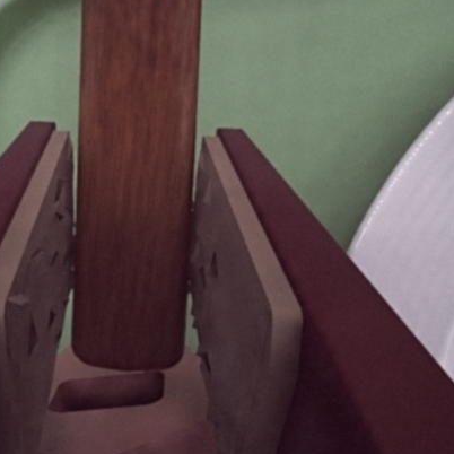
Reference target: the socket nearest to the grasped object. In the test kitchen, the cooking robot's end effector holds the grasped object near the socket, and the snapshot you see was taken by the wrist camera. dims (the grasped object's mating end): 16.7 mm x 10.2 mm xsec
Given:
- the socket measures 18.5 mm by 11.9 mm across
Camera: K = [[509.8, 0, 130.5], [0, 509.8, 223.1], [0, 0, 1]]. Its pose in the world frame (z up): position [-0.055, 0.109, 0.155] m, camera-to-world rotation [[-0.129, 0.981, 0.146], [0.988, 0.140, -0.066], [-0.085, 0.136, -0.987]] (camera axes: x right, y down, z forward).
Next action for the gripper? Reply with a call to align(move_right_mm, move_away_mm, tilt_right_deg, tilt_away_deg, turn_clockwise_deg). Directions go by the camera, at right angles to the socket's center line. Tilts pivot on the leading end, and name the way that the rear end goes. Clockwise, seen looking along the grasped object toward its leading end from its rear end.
align(-3.9, 4.5, -9, 8, 4)

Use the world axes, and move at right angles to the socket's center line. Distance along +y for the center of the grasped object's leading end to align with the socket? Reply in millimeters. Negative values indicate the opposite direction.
-4

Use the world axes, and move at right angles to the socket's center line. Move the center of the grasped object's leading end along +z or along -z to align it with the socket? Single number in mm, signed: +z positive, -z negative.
-4

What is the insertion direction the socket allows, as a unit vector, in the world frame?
[0.96, 0.27, 0.00]

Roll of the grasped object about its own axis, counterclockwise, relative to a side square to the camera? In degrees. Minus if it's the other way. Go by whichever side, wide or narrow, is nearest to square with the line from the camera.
0

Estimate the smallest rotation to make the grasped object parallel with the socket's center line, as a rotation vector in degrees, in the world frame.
[2, -6, 11]
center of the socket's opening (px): (108, 391)
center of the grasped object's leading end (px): (128, 361)
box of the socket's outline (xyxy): [43, 369, 165, 414]
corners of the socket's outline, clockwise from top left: (61, 380), (165, 369), (163, 403), (43, 414)
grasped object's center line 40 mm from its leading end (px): (138, 89)
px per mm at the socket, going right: 6.2
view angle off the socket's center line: 65°
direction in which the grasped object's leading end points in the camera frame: [-0.03, 0.97, 0.25]
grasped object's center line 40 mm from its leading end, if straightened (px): (87, 95)
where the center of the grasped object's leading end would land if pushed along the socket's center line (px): (134, 399)
